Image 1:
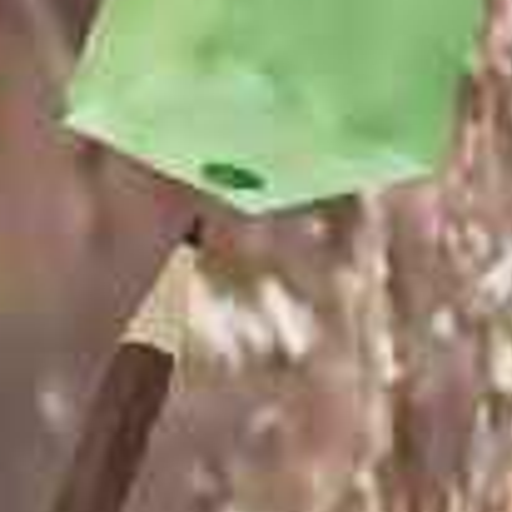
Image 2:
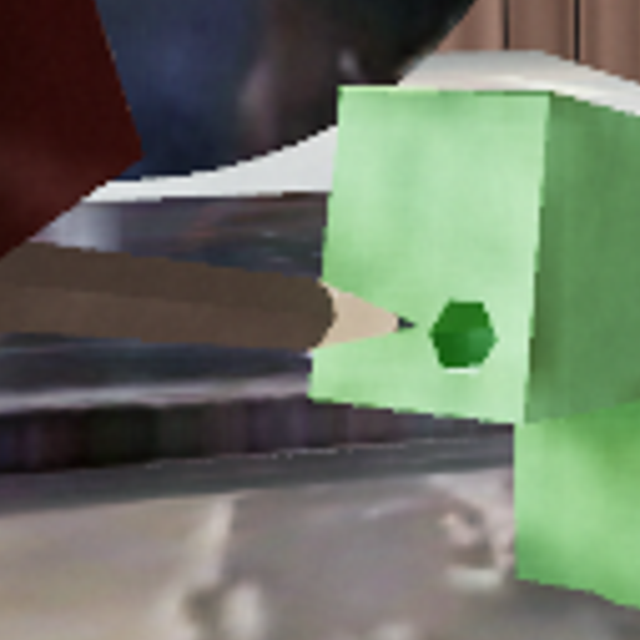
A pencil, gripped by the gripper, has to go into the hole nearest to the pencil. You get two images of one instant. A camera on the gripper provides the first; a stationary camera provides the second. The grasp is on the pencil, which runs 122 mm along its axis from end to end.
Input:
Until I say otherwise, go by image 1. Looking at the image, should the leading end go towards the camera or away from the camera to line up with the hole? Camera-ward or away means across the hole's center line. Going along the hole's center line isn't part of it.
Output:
Away

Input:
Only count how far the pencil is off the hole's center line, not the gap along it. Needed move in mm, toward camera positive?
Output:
-2 mm

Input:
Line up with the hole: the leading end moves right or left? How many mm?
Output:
2 mm right

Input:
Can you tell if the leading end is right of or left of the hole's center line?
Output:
Left

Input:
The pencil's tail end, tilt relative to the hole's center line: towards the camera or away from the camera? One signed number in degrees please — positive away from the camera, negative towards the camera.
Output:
-6

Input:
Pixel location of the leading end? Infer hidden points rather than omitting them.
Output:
[201, 216]

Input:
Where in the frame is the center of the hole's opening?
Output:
[231, 176]

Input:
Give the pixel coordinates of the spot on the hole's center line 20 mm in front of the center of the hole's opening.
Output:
[174, 347]

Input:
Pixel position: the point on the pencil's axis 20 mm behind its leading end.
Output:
[136, 387]

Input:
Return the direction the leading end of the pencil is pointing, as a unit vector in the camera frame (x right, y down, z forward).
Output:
[0.34, -0.89, 0.30]

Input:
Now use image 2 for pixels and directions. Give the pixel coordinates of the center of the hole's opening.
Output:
[462, 336]

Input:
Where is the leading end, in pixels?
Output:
[413, 325]

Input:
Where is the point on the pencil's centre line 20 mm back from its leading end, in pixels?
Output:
[280, 312]

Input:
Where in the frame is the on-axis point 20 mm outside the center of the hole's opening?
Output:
[353, 345]

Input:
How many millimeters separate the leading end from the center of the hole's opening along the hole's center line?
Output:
6 mm

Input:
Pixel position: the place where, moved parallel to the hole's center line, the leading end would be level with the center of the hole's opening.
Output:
[443, 323]

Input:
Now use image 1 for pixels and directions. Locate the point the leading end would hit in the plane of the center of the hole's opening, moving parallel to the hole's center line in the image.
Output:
[218, 165]

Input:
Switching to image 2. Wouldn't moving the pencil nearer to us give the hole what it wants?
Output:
Yes

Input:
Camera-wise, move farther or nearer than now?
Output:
Nearer
